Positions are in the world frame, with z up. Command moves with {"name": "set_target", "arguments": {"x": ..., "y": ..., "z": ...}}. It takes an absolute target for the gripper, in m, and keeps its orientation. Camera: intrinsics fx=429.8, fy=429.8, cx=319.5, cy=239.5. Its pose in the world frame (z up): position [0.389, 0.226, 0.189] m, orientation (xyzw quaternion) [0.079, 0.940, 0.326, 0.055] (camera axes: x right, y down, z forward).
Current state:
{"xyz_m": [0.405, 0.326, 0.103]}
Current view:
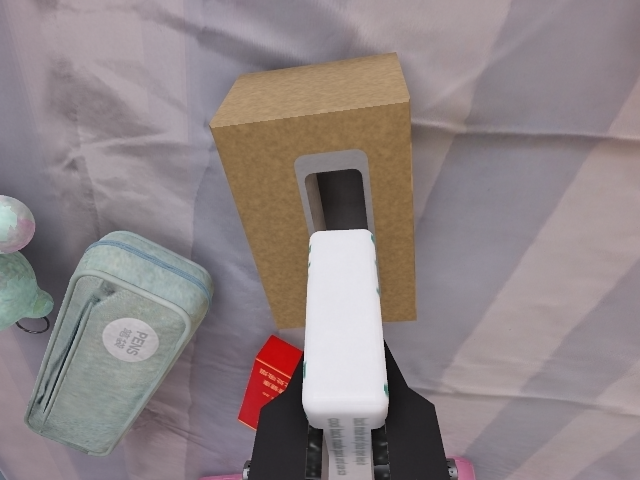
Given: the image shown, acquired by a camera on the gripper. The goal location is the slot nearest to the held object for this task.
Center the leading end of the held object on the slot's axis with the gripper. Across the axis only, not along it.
{"name": "set_target", "arguments": {"x": 0.407, "y": 0.330, "z": 0.103}}

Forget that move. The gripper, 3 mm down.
{"name": "set_target", "arguments": {"x": 0.405, "y": 0.326, "z": 0.100}}
